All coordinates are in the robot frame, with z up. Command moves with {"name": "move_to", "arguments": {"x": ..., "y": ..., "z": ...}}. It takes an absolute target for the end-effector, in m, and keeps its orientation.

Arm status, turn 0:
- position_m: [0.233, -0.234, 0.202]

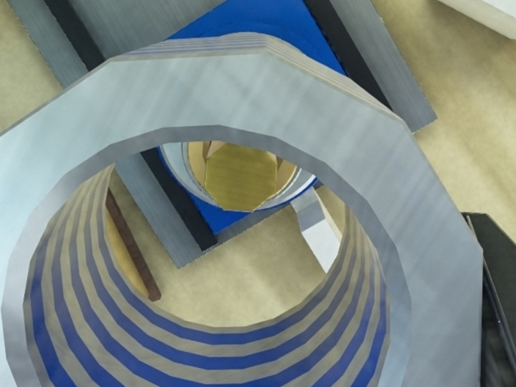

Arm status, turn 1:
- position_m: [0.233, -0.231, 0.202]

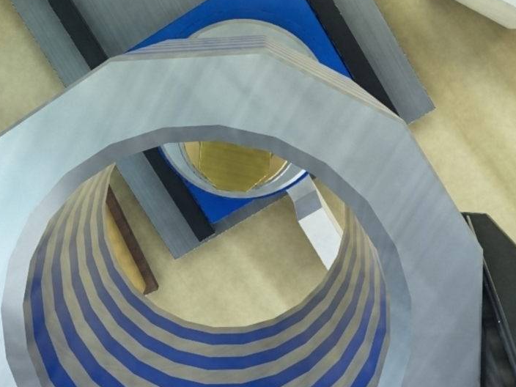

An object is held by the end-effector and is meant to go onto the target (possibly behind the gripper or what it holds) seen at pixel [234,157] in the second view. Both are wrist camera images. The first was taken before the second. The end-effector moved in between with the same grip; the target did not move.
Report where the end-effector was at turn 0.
[0.233, -0.234, 0.202]

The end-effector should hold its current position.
{"name": "move_to", "arguments": {"x": 0.233, "y": -0.231, "z": 0.202}}
